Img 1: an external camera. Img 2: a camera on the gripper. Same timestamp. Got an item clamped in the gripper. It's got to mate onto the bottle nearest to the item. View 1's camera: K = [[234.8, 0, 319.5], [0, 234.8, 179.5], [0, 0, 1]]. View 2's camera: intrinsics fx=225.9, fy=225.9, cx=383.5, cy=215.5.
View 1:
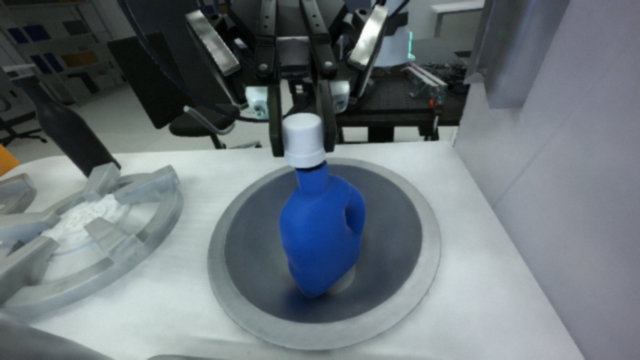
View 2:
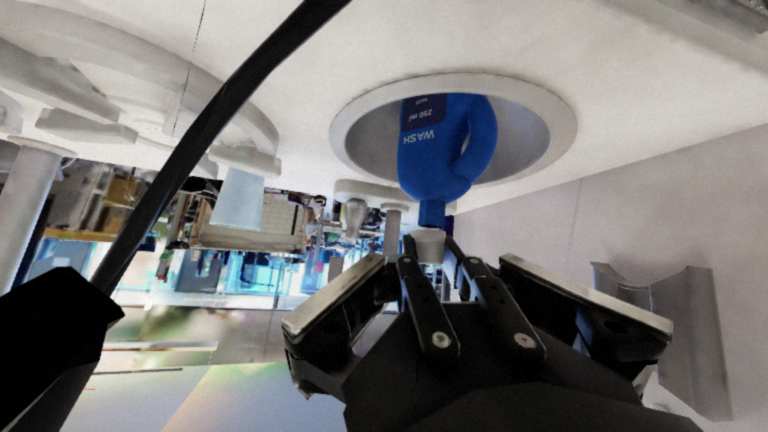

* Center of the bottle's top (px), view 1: (310, 163)
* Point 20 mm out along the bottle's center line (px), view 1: (305, 133)
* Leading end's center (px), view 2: (427, 231)
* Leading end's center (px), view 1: (305, 156)
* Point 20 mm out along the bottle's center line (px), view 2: (429, 253)
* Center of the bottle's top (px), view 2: (430, 226)
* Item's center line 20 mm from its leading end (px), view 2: (427, 259)
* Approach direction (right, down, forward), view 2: [0.10, -0.98, 0.18]
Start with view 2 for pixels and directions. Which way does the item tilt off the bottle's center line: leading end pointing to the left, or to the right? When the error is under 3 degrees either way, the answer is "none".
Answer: Left
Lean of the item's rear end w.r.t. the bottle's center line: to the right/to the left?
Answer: Right
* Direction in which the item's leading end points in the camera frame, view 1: [0.04, 0.79, 0.61]
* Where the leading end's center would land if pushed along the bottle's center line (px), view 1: (306, 162)
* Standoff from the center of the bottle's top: 4 mm
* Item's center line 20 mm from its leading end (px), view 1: (302, 125)
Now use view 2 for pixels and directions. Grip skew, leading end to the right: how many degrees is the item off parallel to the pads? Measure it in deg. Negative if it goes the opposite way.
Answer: 1.2
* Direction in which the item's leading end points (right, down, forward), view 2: [0.03, -0.98, 0.19]
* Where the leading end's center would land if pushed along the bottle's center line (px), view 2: (428, 225)
